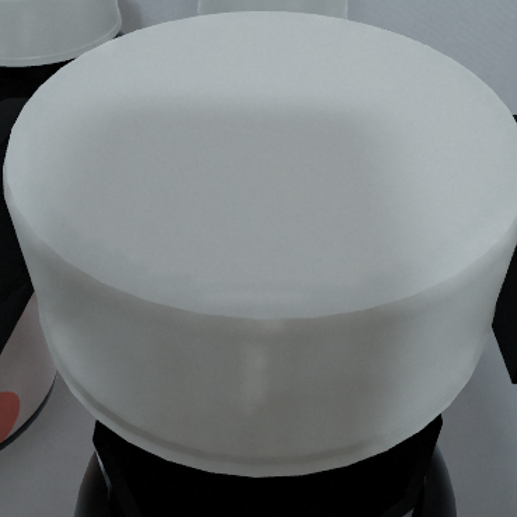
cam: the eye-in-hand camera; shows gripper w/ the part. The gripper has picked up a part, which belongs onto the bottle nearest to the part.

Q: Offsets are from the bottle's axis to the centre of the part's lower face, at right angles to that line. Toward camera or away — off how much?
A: 4.7 mm away from the camera.
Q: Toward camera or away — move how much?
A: 4.7 mm toward the camera.
